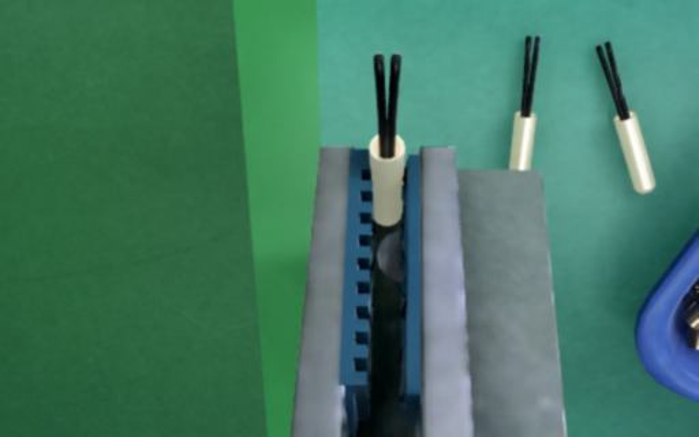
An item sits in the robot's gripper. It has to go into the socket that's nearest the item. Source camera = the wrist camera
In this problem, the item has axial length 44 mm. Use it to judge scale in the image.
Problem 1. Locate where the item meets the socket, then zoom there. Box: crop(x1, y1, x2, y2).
crop(250, 120, 490, 360)
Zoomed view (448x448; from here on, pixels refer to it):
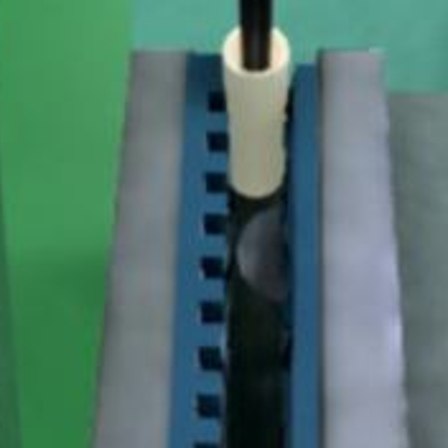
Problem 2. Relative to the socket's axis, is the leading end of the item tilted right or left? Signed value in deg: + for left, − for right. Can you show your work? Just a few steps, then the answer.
Leading end at (255, 178)
20 mm back along its center line: (255, 67)
If it were straight, that would be at (257, 69)
The difference has a component of 2.3 px left
At about 11.36 px/mm, that's 2.3 / 11.36 = 0.2 mm
Its rear end leans asin(0.2 / 20) = 1° that way, so its leading end points right
Answer: -1
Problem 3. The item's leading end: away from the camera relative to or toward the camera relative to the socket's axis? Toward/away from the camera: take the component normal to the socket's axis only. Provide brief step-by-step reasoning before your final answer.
Leading end at (255, 178), socket at (288, 253)
Gap along the axis ≈ 12.7 mm
Pushed straight in, it lands at (254, 234)
Its miss has a component of 16.8 px away from the camera
Scale that way ≈ 8.3 px/mm
Offset = 16.8 / 8.3 = 2.0 mm
Answer: away
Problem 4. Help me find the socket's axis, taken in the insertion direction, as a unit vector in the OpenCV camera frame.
[0.03, 0.48, 0.88]
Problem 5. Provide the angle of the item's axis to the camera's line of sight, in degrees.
29
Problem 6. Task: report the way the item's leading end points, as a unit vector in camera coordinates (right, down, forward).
[0.04, 0.49, 0.87]
